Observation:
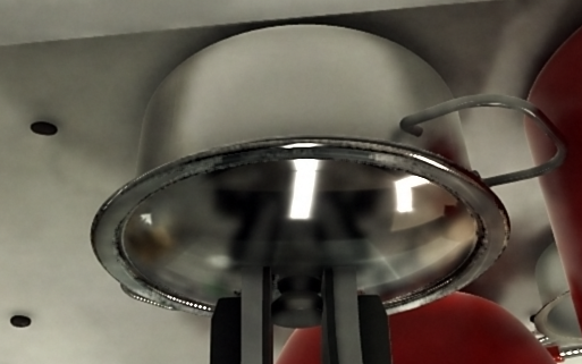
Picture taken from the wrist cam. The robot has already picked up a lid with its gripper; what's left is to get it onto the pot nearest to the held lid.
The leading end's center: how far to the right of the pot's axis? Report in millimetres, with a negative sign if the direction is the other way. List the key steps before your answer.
Leading end at (297, 252), pot at (303, 253)
Gap along the axis ≈ 4.2 mm
Pushed straight on, it lands at (297, 236)
Its miss has a component of 5.5 px to the left
Scale that way ≈ 3.96 px/mm
Offset = 5.5 / 3.96 = 1.4 mm
So: -1.4
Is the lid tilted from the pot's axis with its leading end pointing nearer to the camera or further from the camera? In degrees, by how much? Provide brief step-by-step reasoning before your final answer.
Leading end at (297, 252)
10 mm back along its center line: (298, 290)
If it were straight, that would be at (298, 290)
The difference has a component of 0.1 px further from the camera
At about 1.61 px/mm, that's 0.1 / 1.61 = 0.1 mm
Its tail end leans asin(0.1 / 10) = 1° that way, so its leading end points nearer to the camera
So: 1° nearer
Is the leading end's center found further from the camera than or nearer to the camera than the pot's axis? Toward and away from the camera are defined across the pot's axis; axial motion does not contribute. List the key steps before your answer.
Leading end at (297, 252), pot at (303, 253)
Gap along the axis ≈ 4.2 mm
Pushed straight on, it lands at (297, 236)
Its miss has a component of 16.6 px nearer to the camera
Scale that way ≈ 1.76 px/mm
Offset = 16.6 / 1.76 = 9.4 mm
So: nearer
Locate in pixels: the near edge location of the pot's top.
(300, 136)
